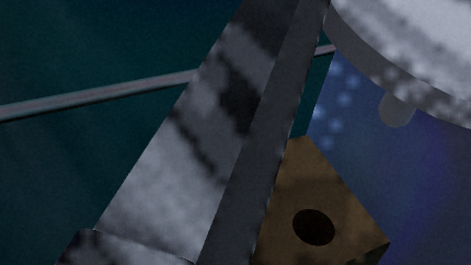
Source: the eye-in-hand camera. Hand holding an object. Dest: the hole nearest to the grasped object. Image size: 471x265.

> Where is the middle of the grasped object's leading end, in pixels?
(390, 119)
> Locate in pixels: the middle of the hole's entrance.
(313, 227)
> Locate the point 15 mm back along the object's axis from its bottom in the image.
(441, 30)
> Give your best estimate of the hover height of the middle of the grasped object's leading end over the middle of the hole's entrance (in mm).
20.9 mm
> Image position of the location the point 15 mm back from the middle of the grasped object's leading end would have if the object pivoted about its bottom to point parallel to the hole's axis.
(439, 31)
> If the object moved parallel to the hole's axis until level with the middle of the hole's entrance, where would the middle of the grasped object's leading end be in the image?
(333, 220)
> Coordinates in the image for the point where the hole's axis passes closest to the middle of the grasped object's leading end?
(370, 123)
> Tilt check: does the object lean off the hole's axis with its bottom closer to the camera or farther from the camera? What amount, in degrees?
closer, 2 deg
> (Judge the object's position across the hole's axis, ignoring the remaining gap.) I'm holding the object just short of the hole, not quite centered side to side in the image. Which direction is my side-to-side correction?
Leftward.
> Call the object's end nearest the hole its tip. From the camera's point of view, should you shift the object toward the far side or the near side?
The near side
